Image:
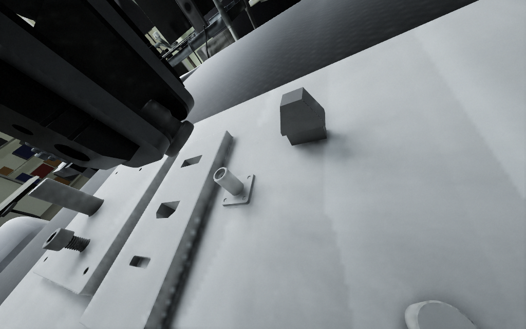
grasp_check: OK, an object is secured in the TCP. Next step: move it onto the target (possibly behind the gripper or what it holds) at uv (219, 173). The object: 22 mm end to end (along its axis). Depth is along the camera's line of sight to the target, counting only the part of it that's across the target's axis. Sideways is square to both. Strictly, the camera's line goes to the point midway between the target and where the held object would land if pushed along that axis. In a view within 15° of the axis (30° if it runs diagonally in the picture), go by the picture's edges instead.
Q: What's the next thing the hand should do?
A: Swing the object's rear end 10.9 deg toward the top of the picture and 11.6 deg nearer to the camera, pivoting on its leading end. Shift the object 3.3 mm further from the camera. Then push it straight on.
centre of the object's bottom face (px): (183, 141)
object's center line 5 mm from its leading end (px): (170, 133)
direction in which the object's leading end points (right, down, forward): [0.69, 0.49, 0.53]
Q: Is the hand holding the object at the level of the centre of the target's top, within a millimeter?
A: no
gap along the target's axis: 23.7 mm
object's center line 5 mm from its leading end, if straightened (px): (172, 131)
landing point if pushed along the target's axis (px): (223, 175)
